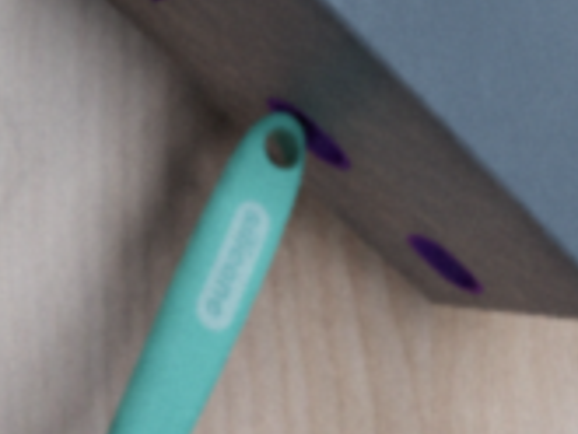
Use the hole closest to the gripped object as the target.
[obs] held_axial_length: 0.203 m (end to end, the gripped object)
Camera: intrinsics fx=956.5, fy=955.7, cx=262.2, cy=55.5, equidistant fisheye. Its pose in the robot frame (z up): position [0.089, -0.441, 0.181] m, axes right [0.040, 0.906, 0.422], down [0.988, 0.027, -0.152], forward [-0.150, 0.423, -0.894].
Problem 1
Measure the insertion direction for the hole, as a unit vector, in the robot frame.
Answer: [-0.75, 0.66, 0.00]
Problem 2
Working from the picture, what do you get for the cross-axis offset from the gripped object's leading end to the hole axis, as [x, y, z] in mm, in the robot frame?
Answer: [3.4, 3.8, -0.2]
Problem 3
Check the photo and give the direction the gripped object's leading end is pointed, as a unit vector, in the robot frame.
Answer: [-0.81, 0.54, -0.24]
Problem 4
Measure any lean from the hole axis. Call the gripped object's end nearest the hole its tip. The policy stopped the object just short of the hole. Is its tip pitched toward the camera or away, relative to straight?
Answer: Its tip is pitched away from the camera.
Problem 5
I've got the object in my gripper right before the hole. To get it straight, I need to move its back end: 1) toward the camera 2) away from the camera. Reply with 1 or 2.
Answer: 2
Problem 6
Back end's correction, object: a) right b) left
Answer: b
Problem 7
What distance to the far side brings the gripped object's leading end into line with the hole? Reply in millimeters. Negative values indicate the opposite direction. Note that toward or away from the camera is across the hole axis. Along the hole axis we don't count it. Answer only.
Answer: +1.8
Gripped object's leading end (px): (289, 118)
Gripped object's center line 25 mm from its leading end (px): (239, 231)
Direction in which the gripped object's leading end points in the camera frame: [0.36, -0.75, 0.56]
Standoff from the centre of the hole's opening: 0.4 mm
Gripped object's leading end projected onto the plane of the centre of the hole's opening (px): (290, 116)
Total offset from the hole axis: 5.1 mm
